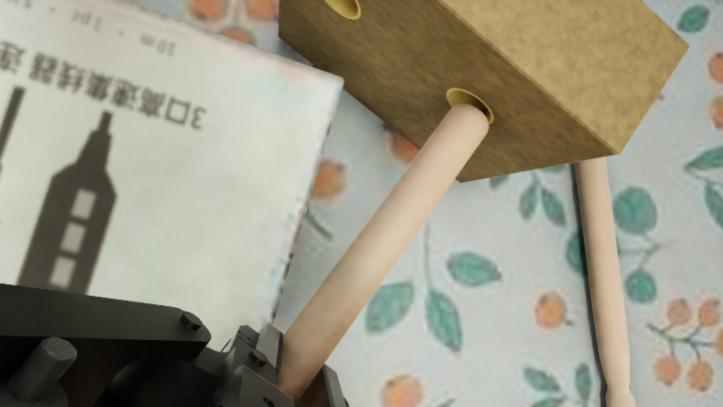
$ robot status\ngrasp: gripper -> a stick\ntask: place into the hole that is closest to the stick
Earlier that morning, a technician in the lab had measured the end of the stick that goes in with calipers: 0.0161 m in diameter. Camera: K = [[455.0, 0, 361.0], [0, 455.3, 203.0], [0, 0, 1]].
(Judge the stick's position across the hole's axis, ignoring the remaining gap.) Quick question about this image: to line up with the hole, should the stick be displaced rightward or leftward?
It should be displaced leftward.
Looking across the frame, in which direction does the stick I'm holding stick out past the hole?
To the right.
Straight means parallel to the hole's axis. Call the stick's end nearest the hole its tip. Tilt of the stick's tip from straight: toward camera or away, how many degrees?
Away, 4°
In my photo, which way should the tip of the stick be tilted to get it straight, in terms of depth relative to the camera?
Toward the camera
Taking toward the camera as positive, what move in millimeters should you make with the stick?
-2.3 mm
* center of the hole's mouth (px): (469, 106)
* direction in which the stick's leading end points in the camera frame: [0.59, -0.78, 0.21]
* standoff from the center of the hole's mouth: 1.8 mm
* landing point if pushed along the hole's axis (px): (477, 109)
